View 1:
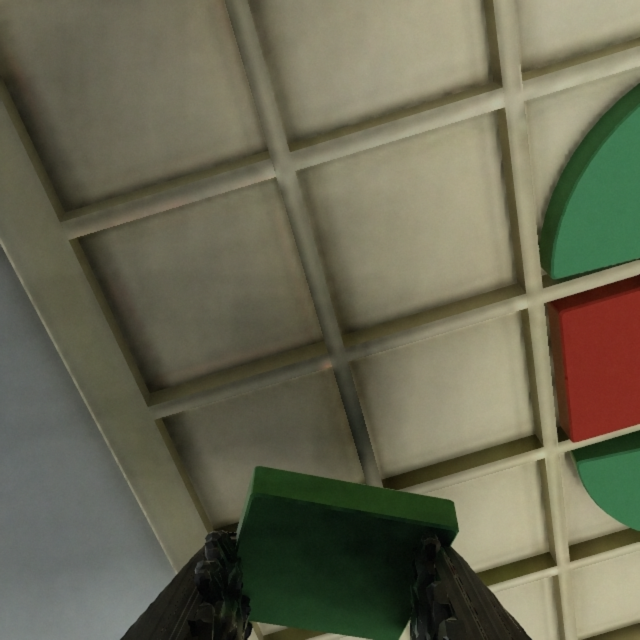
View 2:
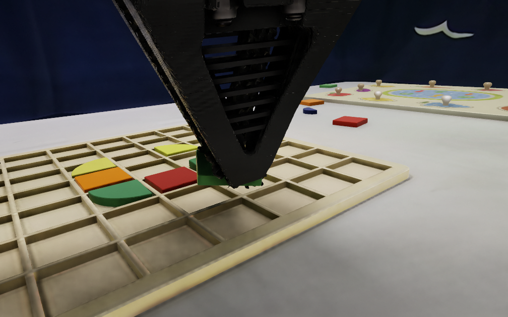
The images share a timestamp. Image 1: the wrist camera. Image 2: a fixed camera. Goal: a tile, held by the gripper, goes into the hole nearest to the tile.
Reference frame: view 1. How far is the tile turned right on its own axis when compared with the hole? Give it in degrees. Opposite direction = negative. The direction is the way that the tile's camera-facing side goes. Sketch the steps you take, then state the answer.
Across its leading end, its midline runs from (236, 529) to (423, 560)
Matched to the hole, that would run from (240, 558) to (427, 531)
So it's rolled about 28° right
Answer: 28

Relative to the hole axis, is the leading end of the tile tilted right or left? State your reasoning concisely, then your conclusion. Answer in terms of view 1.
Leading end at (331, 545)
10 mm back along its center line: (331, 613)
If it were straight, that would be at (343, 607)
The difference has a component of 12.6 px left
At about 8.15 px/mm, that's 12.6 / 8.15 = 1.5 mm
Its back end leans asin(1.5 / 10) = 9° that way, so its leading end points right
Answer: right

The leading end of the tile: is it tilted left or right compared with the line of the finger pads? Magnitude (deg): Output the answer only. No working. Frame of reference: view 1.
0 degrees

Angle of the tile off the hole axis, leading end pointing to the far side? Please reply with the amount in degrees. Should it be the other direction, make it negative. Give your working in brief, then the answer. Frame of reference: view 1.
Leading end at (331, 545)
10 mm back along its center line: (331, 613)
If it were straight, that would be at (343, 607)
The difference has a component of 4.9 px to the far side
At about 5.42 px/mm, that's 4.9 / 5.42 = 0.9 mm
Its back end leans asin(0.9 / 10) = 5° that way, so its leading end points to the near side
Answer: -5

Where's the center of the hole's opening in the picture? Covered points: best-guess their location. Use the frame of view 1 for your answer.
(269, 461)

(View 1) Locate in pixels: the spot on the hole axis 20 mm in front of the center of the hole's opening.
(279, 561)

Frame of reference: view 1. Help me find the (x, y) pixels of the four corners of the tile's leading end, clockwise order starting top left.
(254, 463), (455, 499), (395, 613), (221, 586)

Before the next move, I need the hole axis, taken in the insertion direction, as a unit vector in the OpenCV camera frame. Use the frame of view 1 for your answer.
[-0.13, -0.48, 0.87]

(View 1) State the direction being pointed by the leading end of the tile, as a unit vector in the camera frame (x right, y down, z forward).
[0.02, -0.57, 0.82]

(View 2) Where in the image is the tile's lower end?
(226, 171)

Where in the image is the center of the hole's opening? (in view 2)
(235, 216)

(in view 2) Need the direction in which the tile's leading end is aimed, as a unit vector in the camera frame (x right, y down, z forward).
[-0.11, 0.91, 0.39]

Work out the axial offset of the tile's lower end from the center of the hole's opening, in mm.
18.3

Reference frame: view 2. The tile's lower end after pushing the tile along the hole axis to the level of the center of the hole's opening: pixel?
(229, 209)

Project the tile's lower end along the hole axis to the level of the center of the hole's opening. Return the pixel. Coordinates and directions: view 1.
(314, 457)

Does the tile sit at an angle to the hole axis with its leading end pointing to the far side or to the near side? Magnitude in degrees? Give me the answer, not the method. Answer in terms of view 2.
6 degrees to the far side
